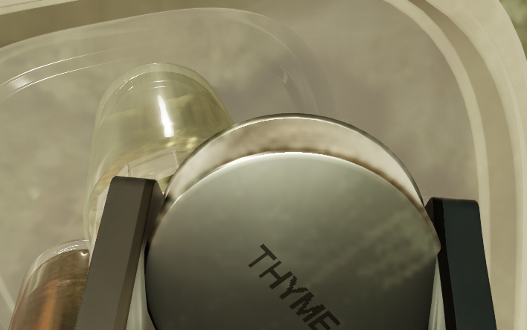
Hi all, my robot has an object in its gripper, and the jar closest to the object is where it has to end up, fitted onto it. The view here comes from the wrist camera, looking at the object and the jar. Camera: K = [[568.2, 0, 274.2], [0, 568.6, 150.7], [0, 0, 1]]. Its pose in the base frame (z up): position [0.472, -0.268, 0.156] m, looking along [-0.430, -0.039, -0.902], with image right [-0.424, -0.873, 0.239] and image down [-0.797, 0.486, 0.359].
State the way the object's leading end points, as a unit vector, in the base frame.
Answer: [-0.13, -0.22, -0.97]
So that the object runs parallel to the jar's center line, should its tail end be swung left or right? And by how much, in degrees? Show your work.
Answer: Leading end at [291, 241]
10 mm back along its center line: [292, 274]
If it were straight, that would be at [309, 274]
The difference has a component of 16.1 px left
At about 6.64 px/mm, that's 16.1 / 6.64 = 2.4 mm
Its tail end leans asin(2.4 / 10) = 14° that way, so its leading end points right
=> right, 14°
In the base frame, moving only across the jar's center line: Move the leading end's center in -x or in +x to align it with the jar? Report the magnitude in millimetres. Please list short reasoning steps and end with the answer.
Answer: Move right ≈ -18.4 mm, along [-0.19, -0.98, 0.00]
Move away from the camera ≈ 7.7 mm, along [-0.98, 0.19, 0.00]
x: -18.4 × -0.19 + 7.7 × -0.98 = -4.1 mm
=> -x, 4.1 mm
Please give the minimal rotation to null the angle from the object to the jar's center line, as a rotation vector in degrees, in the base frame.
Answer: [13, -7, 0]
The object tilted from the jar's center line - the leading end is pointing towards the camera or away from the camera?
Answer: away
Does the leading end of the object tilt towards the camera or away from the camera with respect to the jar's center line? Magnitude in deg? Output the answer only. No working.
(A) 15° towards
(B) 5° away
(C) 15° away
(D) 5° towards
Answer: B
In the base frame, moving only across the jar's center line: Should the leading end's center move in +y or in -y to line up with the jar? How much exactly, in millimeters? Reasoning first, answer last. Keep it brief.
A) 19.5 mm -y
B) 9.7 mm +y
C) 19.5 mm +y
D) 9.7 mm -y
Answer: Move right ≈ -18.4 mm, along [-0.19, -0.98, 0.00]
Move away from the camera ≈ 7.7 mm, along [-0.98, 0.19, 0.00]
y: -18.4 × -0.98 + 7.7 × 0.19 = 19.5 mm
=> C
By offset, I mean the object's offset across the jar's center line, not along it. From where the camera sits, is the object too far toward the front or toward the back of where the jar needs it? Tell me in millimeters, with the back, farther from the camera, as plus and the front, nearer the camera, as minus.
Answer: -7.7 mm
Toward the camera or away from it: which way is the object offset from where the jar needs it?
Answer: Toward
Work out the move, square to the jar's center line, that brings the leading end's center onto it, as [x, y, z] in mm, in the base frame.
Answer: [-4.0, 19.5, 0.0]
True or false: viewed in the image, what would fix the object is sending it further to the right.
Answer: False
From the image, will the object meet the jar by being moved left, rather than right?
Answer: Yes
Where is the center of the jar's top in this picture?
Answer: [187, 251]
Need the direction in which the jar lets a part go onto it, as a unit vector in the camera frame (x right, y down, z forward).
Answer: [-0.24, -0.36, 0.90]
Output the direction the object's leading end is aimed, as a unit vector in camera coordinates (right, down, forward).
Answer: [0.02, -0.35, 0.94]
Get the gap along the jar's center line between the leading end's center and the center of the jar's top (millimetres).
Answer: 20.7 mm
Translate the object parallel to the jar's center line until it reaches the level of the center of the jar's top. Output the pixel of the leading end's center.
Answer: [263, 188]
